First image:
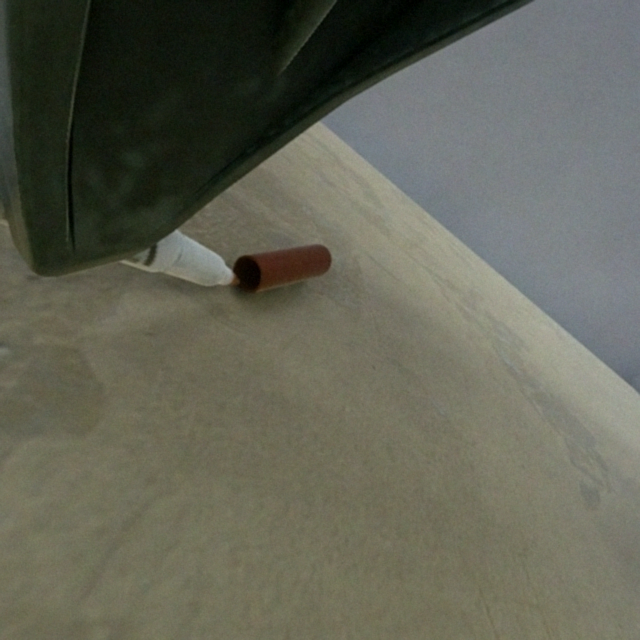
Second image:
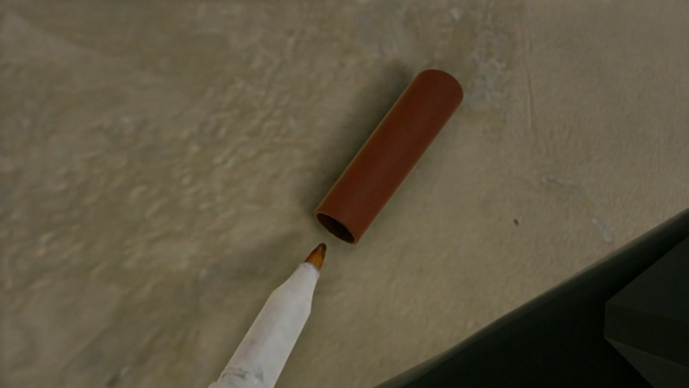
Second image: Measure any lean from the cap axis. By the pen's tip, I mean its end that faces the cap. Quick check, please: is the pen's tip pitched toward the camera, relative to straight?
No

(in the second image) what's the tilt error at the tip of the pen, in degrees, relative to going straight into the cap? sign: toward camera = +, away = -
-24.2°

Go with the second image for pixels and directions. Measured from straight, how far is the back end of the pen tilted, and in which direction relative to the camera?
24.2°, toward the camera

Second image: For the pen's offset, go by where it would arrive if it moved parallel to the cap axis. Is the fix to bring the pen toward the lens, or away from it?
Toward the lens, 2 mm.

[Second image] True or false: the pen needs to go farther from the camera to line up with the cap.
False

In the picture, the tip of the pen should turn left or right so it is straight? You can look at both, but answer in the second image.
right

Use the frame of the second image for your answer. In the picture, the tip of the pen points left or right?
left

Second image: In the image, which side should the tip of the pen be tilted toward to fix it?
Right
